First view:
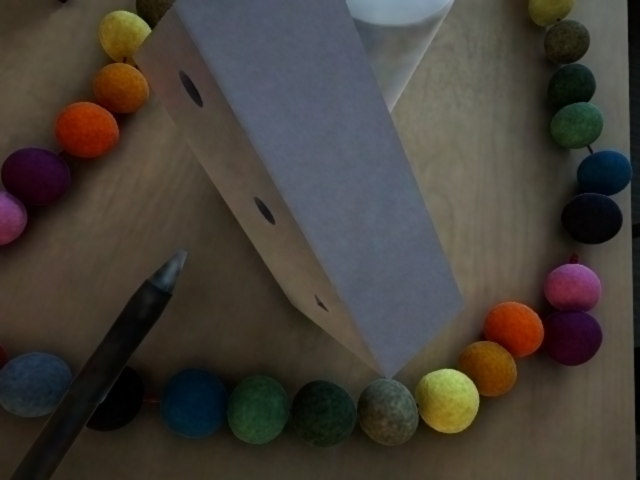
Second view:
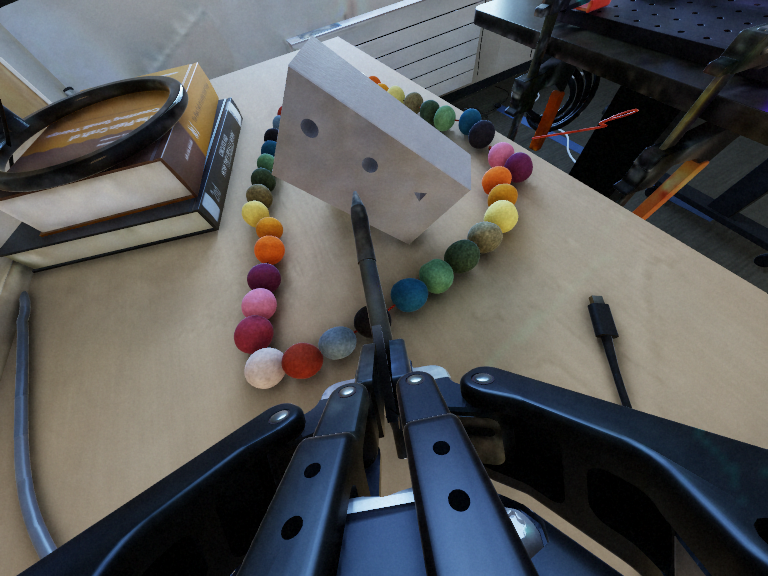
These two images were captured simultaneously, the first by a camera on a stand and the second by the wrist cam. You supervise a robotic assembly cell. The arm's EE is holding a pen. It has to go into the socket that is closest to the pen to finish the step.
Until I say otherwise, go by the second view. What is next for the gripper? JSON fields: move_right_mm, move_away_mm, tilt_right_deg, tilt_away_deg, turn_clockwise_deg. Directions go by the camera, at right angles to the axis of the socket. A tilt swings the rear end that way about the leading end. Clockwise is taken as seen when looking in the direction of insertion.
{"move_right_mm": 4.1, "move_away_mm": -1.5, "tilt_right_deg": -22, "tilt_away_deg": -2, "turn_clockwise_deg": 0}
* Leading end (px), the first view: [184, 250]
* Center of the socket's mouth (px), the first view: [264, 210]
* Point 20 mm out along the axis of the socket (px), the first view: [213, 247]
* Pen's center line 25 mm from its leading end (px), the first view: [136, 321]
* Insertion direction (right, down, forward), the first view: [0.76, -0.58, 0.29]
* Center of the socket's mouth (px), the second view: [369, 165]
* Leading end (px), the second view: [354, 192]
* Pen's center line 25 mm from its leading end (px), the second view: [361, 225]
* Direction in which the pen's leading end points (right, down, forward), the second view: [-0.19, -0.92, 0.34]
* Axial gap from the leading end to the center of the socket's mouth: 27.6 mm
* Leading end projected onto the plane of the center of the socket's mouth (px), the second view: [363, 164]
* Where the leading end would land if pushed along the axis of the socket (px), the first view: [256, 200]
